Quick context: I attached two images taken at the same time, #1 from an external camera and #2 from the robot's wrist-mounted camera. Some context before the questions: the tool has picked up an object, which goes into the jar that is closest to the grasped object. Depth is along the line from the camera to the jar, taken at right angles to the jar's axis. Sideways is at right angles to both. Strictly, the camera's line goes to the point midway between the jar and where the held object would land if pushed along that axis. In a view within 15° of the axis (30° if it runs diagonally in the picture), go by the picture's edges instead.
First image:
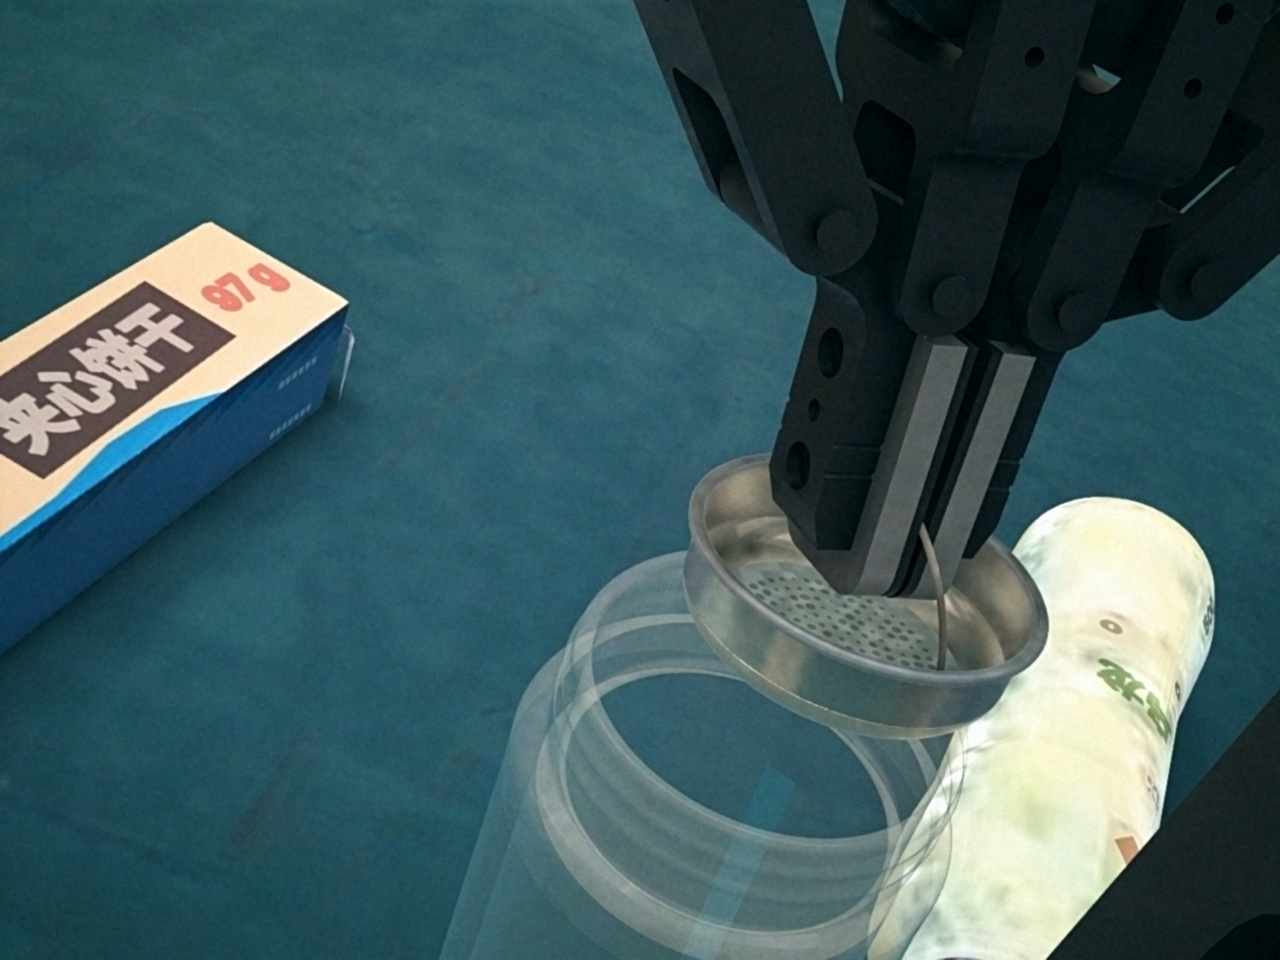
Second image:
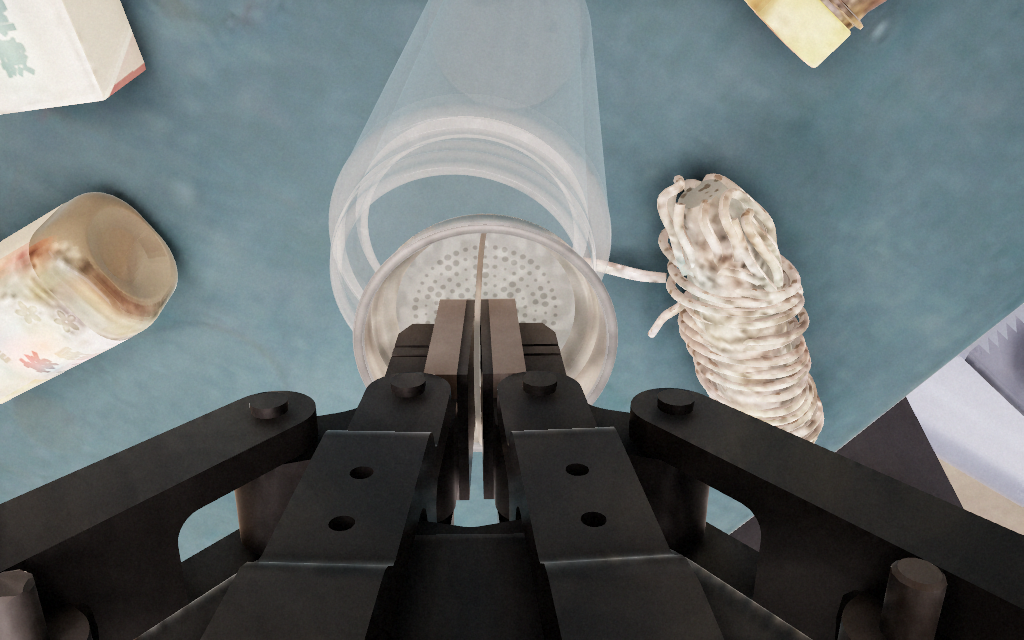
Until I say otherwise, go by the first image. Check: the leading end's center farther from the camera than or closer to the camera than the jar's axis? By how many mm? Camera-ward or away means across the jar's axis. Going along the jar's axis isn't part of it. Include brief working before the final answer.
The first image: leading end at (833, 645), jar at (775, 686)
The second image: leading end at (485, 310), jar at (460, 286)
Let g be the gap along the axis, d the offset away from the first image's camera, and s the offset to the right in the first image
s ≈ 5.1 mm
In the first image it looks 8.5 mm out along the axis: 0.74 g + 0.67 d - 0.01 s = 8.5
In the second image it looks 4.0 mm out along the axis: 0.56 g - 0.74 d + 0.38 s = 4.0
Solving: g = 8.4 mm, d = 3.5 mm
Answer: Farther, 3.5 mm

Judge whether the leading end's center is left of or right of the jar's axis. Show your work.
Leading end at (833, 645), jar at (775, 686)
Gap along the axis ≈ 8.4 mm
Pushed straight in, it lands at (814, 686)
Its miss has a component of 36.0 px right
Scale that way ≈ 7.1 px/mm
Offset = 36.0 / 7.1 = 5.1 mm
Answer: Right

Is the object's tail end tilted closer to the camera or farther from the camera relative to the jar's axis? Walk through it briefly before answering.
If it were straight, the object would be seen about 50° from end-on
It's seen about 58° from end-on
Its tail end leans 58 - 50 = 8° farther from the camera, so its leading end points closer to the camera
Answer: Farther

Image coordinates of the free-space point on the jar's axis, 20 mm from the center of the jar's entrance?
(819, 585)

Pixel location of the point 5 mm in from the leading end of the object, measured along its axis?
(845, 617)

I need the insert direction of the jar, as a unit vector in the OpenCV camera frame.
[-0.26, 0.75, 0.61]

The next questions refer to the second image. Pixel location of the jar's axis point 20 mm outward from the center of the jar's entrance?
(450, 341)

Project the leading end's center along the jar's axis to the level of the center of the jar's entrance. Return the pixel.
(488, 289)

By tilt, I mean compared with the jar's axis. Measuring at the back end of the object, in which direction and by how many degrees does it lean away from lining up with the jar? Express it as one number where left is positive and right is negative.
-4°
